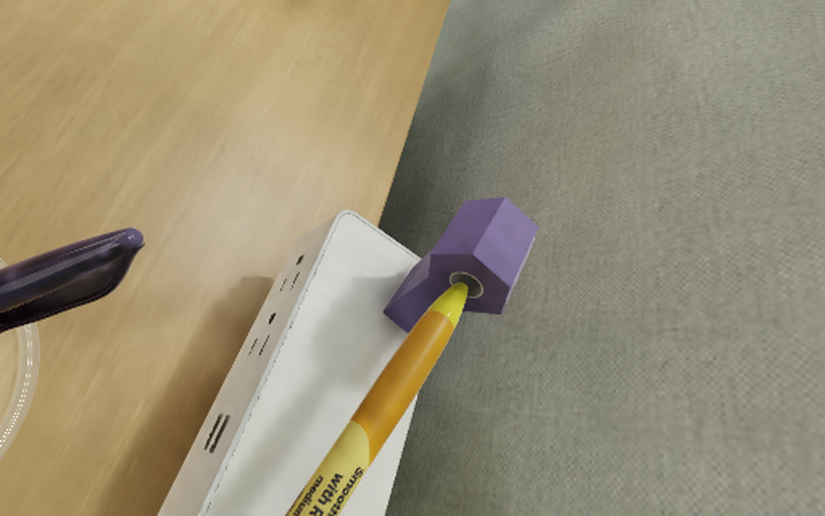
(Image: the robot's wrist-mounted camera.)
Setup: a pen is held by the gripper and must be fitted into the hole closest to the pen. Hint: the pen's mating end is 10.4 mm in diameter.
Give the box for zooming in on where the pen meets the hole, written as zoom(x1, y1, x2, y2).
zoom(360, 230, 530, 400)
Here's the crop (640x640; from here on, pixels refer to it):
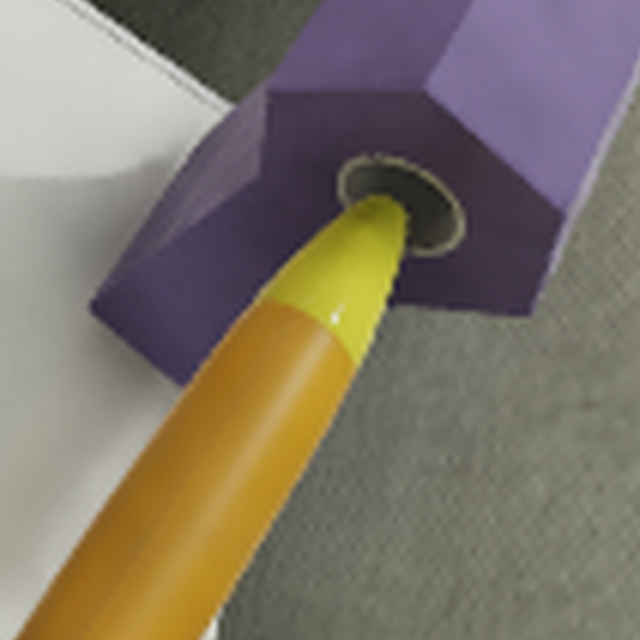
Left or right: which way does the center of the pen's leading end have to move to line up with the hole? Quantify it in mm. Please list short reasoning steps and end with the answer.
Leading end at [387, 208], hole at [399, 205]
Gap along the axis ≈ 0.9 mm
Pushed straight in, it lands at [391, 202]
Its miss has a component of 9.3 px left
Scale that way ≈ 11.04 px/mm
Offset = 9.3 / 11.04 = 0.8 mm
So: 0.8 mm right
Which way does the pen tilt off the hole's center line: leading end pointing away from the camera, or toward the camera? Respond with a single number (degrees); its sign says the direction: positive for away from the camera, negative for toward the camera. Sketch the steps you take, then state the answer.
Leading end at [387, 208]
30 mm back along its center line: [217, 474]
If it were straight, that would be at [239, 475]
The difference has a component of 12.1 px away from the camera
At about 5.33 px/mm, that's 12.1 / 5.33 = 2.3 mm
Its rear end leans asin(2.3 / 30) = 4° that way, so its leading end points toward the camera
So: -4
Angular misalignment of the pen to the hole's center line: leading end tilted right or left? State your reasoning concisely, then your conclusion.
Leading end at [387, 208]
30 mm back along its center line: [217, 474]
If it were straight, that would be at [239, 475]
The difference has a component of 20.4 px left
At about 12.48 px/mm, that's 20.4 / 12.48 = 1.6 mm
Its rear end leans asin(1.6 / 30) = 3° that way, so its leading end points right
So: right
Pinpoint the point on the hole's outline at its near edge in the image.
[418, 172]
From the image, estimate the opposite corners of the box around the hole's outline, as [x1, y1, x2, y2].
[343, 160, 457, 249]
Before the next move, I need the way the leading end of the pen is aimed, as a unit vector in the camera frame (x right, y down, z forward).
[0.53, -0.68, 0.51]
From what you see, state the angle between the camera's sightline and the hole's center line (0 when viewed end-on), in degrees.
54
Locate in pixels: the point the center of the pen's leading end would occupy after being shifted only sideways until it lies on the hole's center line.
[396, 212]
